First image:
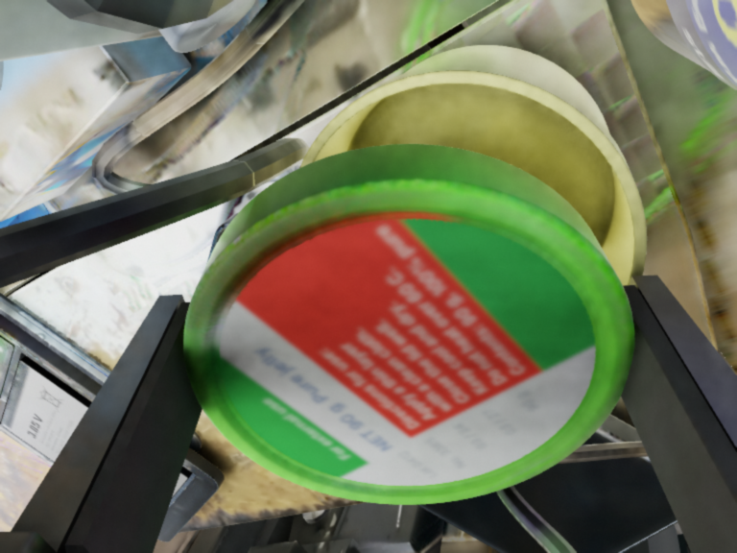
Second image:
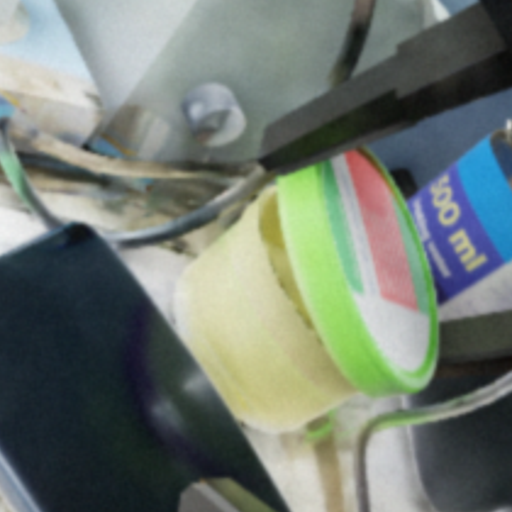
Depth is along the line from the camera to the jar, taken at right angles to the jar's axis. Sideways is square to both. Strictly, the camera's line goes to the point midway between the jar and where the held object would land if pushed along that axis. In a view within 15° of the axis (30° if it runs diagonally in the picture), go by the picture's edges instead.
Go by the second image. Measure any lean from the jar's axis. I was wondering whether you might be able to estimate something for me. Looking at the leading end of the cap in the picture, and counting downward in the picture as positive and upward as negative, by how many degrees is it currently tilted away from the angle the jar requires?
-16°

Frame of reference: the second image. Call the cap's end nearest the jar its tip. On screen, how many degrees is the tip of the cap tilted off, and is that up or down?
16°, up

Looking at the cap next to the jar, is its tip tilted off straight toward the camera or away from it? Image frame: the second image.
Its tip is tilted off toward the camera.

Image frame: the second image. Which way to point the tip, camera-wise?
Away from the camera.

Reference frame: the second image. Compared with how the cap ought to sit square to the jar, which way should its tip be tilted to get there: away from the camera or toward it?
Away from the camera

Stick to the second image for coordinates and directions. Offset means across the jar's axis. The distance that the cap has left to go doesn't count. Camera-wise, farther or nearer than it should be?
Nearer

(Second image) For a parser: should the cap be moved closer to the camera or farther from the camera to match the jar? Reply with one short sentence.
It should be moved farther from the camera.

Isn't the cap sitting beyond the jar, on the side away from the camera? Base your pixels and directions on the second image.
No
